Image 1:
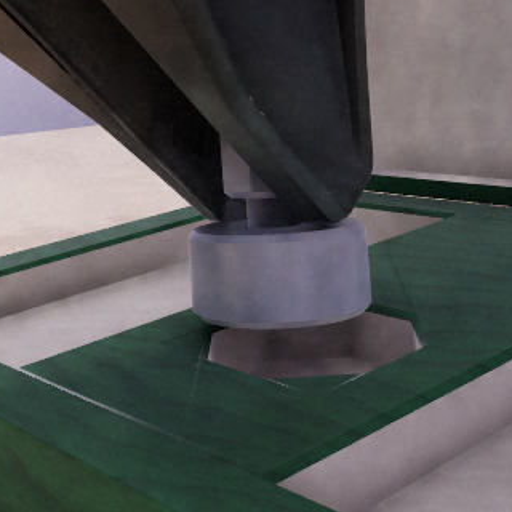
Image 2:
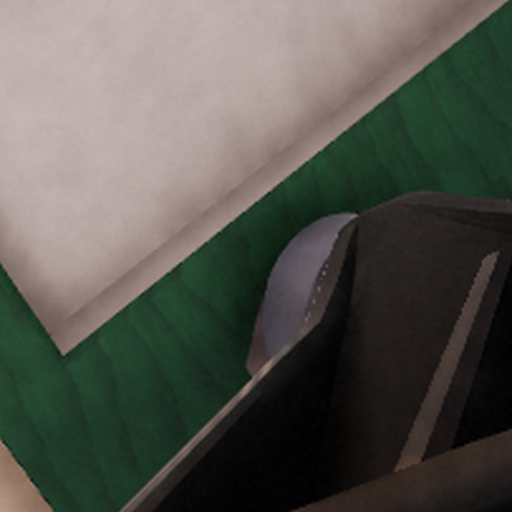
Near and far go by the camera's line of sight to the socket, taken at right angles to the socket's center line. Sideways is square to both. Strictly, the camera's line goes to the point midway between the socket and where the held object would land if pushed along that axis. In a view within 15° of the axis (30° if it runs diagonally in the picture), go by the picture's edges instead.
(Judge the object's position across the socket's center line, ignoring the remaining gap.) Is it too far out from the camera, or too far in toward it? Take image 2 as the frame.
Too far in toward the camera, 5.1 mm.
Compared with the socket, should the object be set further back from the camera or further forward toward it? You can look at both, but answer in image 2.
Further back
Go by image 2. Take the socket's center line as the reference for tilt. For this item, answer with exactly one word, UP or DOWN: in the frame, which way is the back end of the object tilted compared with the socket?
UP
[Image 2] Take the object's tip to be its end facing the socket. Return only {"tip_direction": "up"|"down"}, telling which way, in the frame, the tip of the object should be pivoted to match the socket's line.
{"tip_direction": "up"}
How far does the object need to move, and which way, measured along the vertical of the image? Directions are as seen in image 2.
3.0 mm toward the bottom
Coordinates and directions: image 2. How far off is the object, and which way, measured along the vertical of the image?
3.0 mm toward the top
